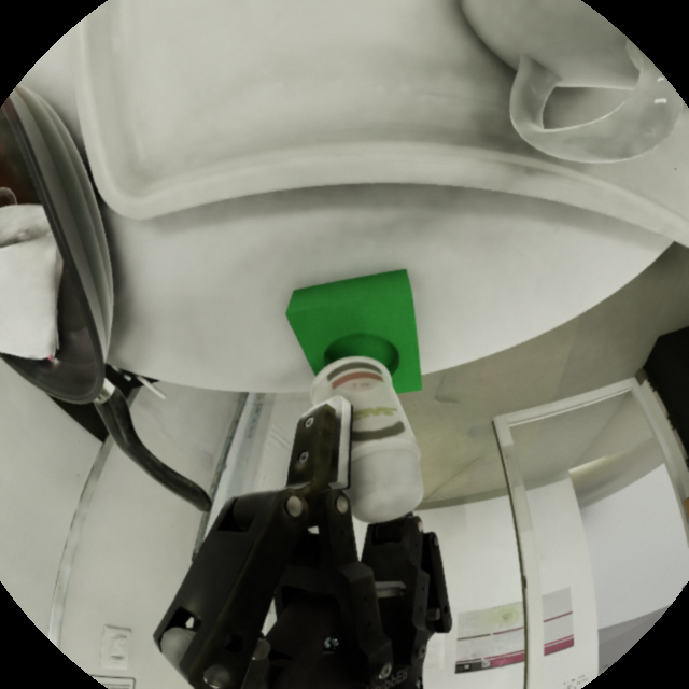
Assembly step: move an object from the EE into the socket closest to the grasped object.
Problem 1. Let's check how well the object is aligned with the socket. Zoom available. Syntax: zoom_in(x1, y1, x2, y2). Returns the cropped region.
zoom_in(160, 230, 520, 590)
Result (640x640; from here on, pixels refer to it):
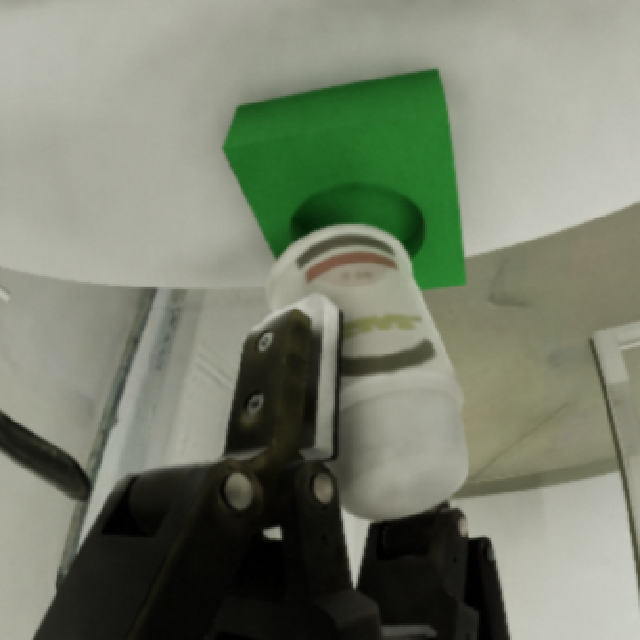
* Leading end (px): (339, 282)
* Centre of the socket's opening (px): (357, 234)
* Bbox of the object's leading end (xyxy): [266, 222, 409, 331]
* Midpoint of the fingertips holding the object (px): (354, 349)
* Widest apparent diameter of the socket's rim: 136 px
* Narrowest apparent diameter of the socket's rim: 93 px
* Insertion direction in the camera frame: [0.05, -0.69, 0.72]
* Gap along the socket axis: 2.41 cm
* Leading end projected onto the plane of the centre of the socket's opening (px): (342, 224)

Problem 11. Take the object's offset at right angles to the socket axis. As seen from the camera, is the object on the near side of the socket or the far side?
near

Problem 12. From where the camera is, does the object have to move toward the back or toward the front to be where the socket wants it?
back

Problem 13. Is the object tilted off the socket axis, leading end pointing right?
No

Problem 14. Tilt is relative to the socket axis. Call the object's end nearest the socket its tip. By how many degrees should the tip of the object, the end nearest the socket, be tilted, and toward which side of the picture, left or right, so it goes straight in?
14.0° to the right

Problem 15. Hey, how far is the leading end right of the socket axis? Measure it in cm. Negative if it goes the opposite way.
-0.53

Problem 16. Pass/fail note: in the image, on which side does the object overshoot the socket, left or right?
Left

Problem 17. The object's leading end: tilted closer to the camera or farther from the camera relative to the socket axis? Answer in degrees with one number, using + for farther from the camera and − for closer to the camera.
+10.0

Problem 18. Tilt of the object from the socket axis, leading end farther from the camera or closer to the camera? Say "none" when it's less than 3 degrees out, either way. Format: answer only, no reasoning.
Farther
